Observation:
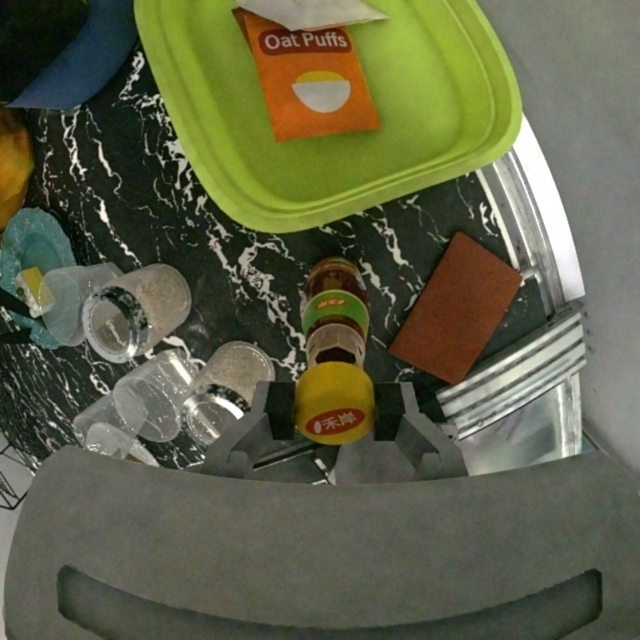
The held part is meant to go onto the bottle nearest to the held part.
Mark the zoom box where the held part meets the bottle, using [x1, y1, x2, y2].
[280, 300, 430, 450]
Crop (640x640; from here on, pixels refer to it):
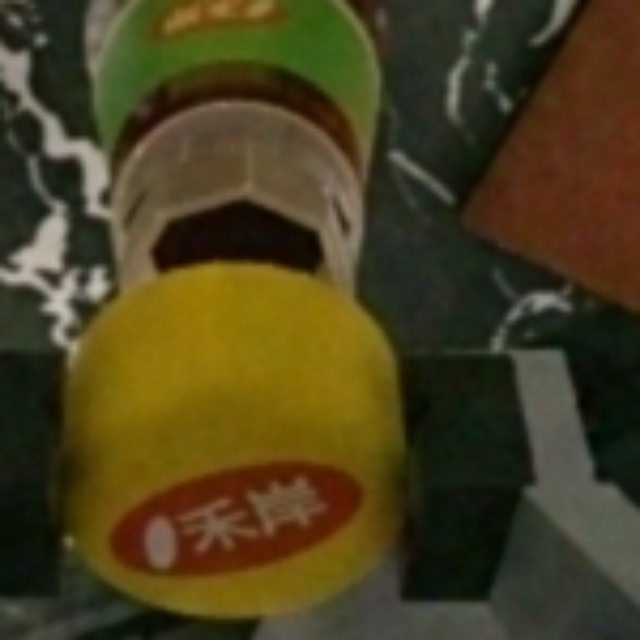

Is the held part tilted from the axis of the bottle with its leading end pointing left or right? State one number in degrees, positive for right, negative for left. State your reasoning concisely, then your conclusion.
Leading end at (232, 388)
10 mm back along its center line: (232, 464)
If it were straight, that would be at (231, 448)
The difference has a component of 1.2 px right
At about 11.24 px/mm, that's 1.2 / 11.24 = 0.1 mm
Its back end leans asin(0.1 / 10) = 1° that way, so its leading end points left
Final answer: -1

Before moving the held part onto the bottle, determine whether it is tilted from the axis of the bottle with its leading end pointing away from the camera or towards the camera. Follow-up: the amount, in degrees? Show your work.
If it were straight, the held part would be seen about 32° from end-on
It's seen about 43° from end-on
Its back end leans 43 - 32 = 11° away from the camera, so its leading end points towards the camera
Final answer: towards, 11°
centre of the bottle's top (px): (235, 292)
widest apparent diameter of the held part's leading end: 325 px
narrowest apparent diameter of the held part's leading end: 236 px
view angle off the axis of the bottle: 28°
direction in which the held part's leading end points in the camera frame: [0.03, -0.50, 0.86]
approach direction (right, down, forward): [0.04, -0.33, 0.94]

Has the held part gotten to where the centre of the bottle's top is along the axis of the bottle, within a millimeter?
no
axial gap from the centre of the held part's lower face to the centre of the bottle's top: 19.7 mm
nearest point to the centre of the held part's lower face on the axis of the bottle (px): (235, 389)
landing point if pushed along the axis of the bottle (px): (233, 291)
